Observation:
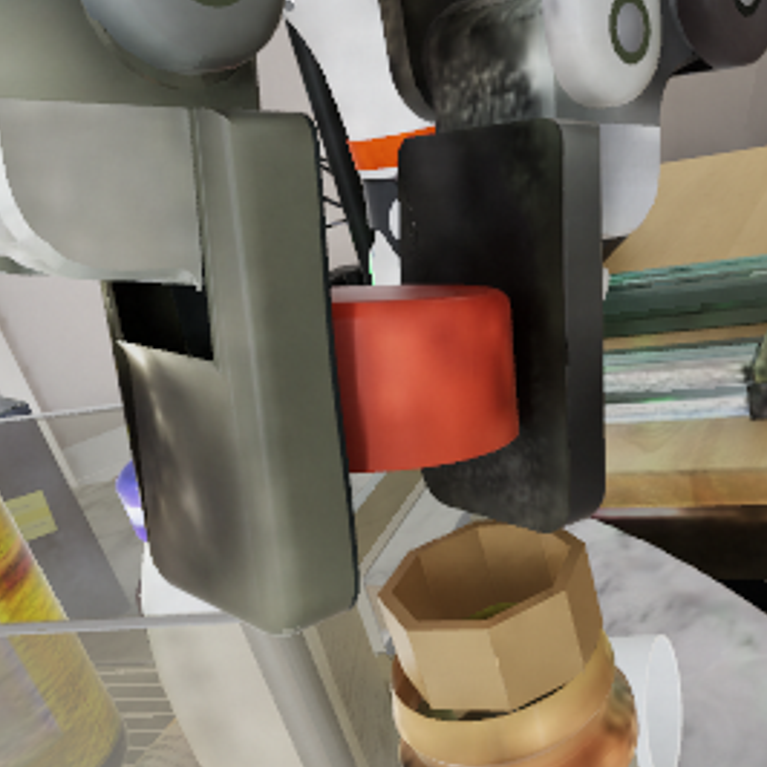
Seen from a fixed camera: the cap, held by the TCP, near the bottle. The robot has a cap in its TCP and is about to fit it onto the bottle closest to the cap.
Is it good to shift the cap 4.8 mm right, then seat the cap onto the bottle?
No. Tilt the cap's top 13° left and 9° closer to the camera, pivoting on its leading end. Then make that move, and guide it straight on.
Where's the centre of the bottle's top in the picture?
(481,568)
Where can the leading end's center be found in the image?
(387,438)
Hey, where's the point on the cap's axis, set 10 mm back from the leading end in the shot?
(380,328)
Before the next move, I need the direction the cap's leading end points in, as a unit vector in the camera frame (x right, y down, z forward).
[0.02, 0.96, 0.27]
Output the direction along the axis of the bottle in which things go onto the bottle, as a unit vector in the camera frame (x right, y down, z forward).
[0.21, 0.87, 0.44]
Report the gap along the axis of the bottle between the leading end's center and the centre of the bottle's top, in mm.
15.8 mm
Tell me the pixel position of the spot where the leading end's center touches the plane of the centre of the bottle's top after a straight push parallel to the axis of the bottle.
(434,582)
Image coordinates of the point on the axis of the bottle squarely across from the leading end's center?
(439,424)
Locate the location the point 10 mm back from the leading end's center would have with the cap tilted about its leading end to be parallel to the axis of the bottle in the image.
(354,335)
